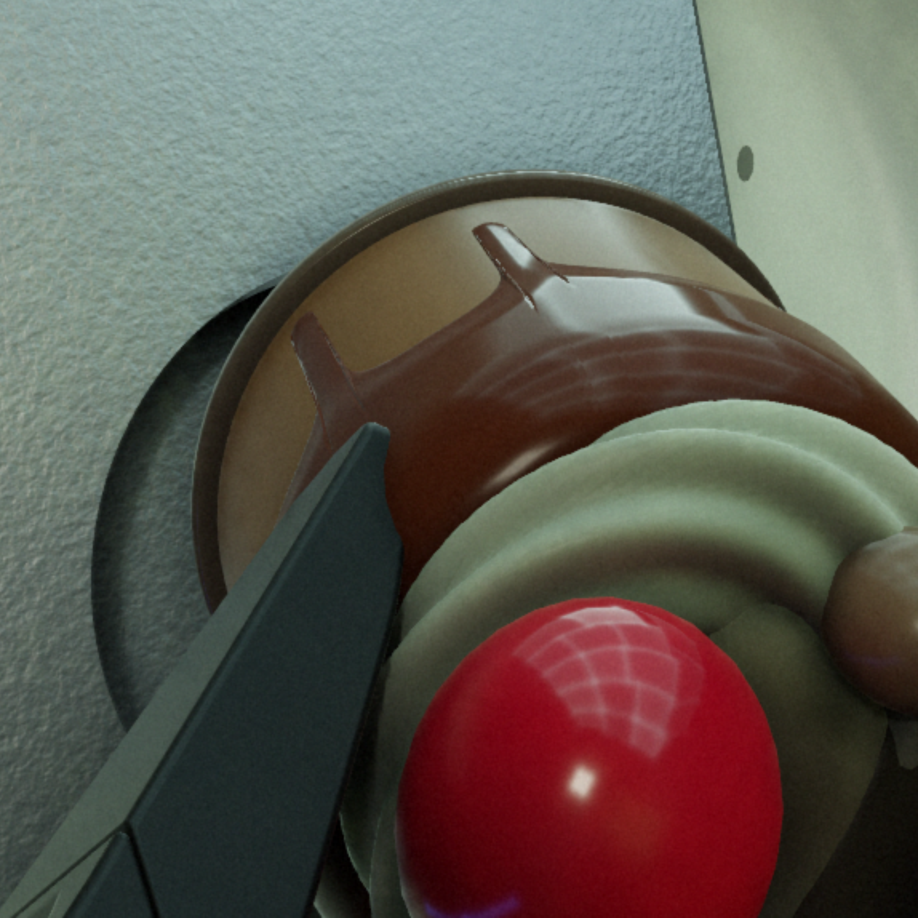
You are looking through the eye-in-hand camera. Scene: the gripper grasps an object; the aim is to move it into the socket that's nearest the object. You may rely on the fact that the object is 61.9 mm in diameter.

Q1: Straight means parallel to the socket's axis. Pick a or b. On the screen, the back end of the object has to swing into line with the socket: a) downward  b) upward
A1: b
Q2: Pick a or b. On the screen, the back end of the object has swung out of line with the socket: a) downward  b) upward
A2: a
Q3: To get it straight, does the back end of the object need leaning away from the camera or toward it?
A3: Away from the camera
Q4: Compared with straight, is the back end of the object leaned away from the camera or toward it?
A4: Toward the camera
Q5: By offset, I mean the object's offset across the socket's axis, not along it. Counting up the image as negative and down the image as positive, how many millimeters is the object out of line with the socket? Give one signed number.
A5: -6 mm
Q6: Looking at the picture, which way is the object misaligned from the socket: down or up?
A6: Up
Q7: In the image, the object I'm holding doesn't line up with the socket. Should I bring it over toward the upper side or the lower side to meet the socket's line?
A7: lower
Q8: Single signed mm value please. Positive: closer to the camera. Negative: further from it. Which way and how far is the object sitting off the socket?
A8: -7
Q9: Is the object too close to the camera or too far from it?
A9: Too far
